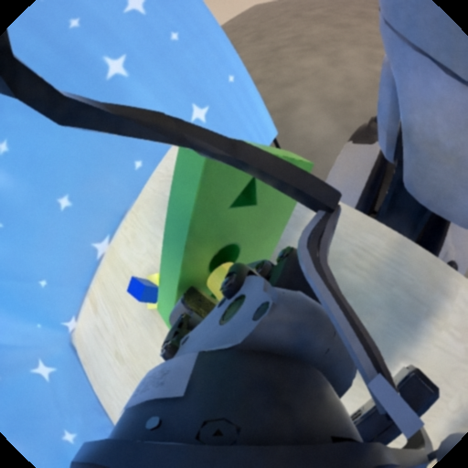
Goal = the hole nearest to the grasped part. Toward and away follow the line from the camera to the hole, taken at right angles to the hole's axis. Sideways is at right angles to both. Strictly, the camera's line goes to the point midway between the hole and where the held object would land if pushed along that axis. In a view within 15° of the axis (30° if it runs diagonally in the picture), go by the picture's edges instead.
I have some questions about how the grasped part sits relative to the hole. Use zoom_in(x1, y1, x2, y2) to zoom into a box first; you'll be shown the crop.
zoom_in(160, 220, 260, 320)
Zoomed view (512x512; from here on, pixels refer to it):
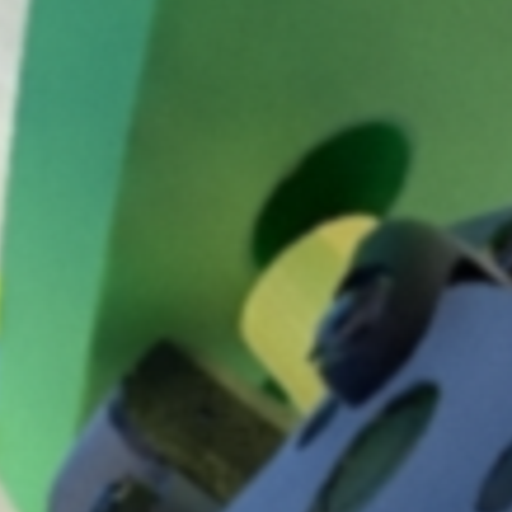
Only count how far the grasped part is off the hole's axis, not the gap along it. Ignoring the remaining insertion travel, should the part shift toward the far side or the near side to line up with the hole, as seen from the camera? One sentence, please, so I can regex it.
It should shift toward the near side.
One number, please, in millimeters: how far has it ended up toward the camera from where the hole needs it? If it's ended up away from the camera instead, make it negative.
-14 mm
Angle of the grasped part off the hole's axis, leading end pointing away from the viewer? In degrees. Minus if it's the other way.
1
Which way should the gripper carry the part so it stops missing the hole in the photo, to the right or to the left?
It should carry it to the right.
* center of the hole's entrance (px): (333, 204)
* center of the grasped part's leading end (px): (316, 286)
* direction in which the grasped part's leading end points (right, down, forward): [-0.62, -0.55, 0.56]
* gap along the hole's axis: 1 mm
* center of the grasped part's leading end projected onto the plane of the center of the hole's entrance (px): (313, 282)
